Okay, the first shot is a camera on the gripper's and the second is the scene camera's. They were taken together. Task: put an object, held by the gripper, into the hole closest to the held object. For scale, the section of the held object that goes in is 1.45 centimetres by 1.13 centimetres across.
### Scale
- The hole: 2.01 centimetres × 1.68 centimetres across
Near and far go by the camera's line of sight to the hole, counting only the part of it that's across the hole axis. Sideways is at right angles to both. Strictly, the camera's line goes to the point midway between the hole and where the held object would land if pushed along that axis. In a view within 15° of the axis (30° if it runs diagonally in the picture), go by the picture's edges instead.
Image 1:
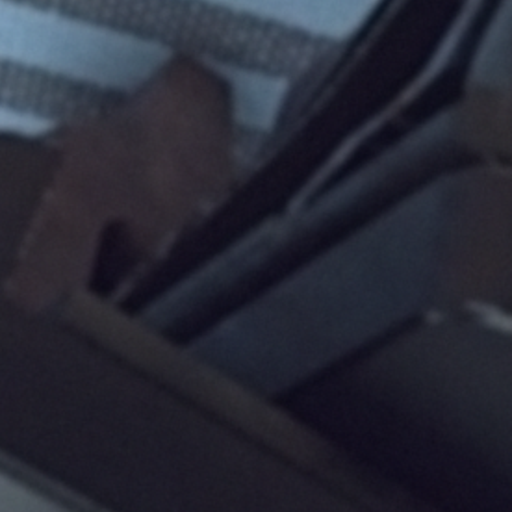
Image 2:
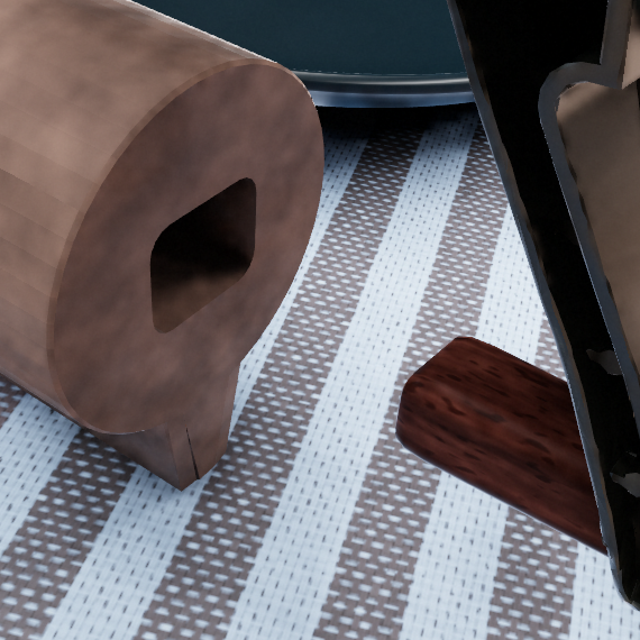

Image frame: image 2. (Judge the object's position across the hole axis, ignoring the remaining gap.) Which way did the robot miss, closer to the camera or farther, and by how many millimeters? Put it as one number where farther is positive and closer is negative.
+3 mm
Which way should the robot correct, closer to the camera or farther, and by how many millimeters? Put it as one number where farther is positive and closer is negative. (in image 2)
-3 mm
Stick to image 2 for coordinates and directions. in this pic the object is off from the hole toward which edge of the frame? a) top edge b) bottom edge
b
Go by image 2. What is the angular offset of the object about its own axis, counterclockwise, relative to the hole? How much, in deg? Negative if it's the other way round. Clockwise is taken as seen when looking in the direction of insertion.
-7
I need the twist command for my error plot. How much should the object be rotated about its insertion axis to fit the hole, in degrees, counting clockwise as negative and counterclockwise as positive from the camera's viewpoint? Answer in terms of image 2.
7°
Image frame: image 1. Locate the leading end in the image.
(317, 146)
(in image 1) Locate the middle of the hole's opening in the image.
(160, 293)
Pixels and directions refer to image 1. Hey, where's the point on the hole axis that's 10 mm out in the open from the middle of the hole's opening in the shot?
(204, 258)
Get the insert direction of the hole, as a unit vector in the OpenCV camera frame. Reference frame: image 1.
[-0.63, 0.48, 0.60]
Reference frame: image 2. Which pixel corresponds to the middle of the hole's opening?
(206, 255)
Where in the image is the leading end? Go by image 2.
(424, 384)
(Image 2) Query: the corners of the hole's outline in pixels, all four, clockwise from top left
(148, 238), (257, 168), (254, 269), (153, 344)
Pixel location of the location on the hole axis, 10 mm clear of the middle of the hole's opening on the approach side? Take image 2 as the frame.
(267, 287)
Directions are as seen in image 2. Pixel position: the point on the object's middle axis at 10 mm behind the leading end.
(496, 421)
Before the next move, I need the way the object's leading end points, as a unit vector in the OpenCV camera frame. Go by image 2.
[-0.83, -0.40, 0.40]
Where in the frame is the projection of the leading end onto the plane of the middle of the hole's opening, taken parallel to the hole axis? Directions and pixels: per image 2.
(209, 270)
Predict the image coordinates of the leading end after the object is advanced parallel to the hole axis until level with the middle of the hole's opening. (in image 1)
(159, 273)
